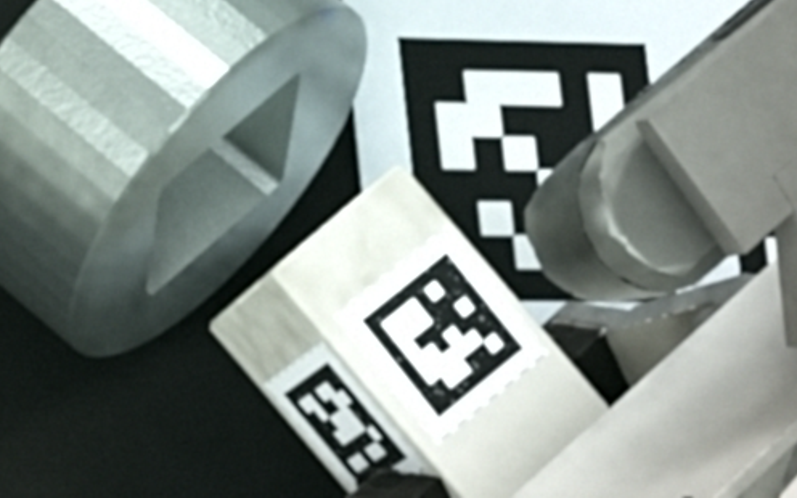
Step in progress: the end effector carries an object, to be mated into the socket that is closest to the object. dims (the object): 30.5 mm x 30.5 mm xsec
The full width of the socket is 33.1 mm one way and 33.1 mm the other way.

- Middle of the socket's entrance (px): [222, 185]
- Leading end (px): [302, 244]
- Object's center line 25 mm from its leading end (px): [405, 365]
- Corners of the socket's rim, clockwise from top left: [159, 189], [302, 68], [282, 182], [144, 301]
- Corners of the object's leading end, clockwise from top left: [206, 326], [270, 271], [401, 160], [333, 218]
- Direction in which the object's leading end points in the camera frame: [-0.65, -0.76, 0.03]
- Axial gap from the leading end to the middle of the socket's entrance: 18.7 mm
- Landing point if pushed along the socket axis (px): [216, 172]
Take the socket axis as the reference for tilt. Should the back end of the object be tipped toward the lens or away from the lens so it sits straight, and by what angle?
Toward the lens, 17°
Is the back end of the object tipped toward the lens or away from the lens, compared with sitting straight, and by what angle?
Away from the lens, 17°
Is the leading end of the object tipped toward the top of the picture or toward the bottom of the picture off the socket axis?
Up
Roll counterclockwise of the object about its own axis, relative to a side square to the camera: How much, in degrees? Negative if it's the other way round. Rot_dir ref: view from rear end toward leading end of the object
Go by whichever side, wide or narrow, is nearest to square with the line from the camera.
-27
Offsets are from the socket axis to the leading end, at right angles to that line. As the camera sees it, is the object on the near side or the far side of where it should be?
the near side
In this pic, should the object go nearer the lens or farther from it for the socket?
Farther
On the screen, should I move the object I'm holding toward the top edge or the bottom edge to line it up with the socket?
bottom
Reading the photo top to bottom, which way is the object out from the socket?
Toward the top
